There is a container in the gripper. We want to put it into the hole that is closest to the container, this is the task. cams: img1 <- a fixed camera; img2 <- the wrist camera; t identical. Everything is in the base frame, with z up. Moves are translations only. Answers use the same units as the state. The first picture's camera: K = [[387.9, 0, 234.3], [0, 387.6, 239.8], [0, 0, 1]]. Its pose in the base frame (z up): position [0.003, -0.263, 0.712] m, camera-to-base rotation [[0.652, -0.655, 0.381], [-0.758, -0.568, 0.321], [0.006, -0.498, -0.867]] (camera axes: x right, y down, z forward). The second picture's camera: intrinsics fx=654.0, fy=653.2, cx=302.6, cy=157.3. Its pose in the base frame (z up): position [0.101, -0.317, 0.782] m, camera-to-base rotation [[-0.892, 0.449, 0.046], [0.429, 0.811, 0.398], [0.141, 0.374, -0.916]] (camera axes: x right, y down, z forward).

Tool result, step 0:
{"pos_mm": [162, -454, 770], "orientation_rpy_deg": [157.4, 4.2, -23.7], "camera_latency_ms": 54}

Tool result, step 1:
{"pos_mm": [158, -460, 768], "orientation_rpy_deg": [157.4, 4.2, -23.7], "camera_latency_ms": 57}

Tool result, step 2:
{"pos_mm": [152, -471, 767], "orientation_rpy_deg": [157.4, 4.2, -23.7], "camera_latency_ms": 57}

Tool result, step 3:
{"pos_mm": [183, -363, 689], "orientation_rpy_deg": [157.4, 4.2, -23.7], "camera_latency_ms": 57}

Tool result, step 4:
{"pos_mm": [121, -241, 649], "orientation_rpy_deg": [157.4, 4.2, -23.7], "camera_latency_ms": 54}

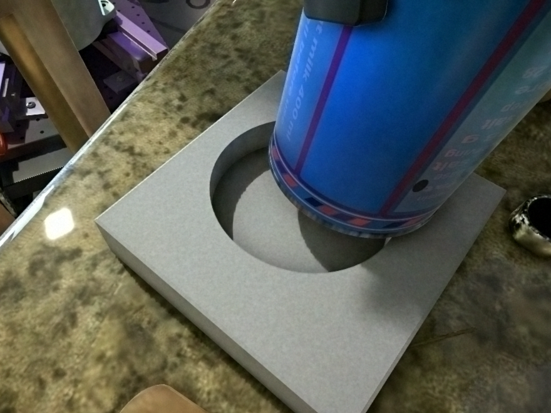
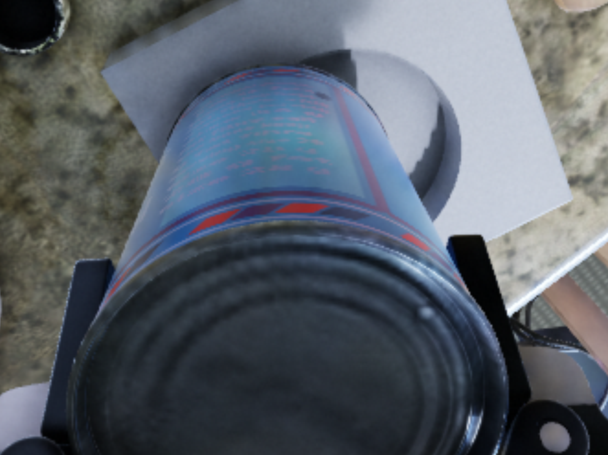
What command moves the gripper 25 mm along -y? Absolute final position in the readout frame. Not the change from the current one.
[121, -266, 649]

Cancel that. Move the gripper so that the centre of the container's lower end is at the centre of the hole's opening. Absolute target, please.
[99, -231, 646]

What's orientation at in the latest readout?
[157.4, 4.2, -23.7]

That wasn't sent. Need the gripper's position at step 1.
[158, -460, 768]
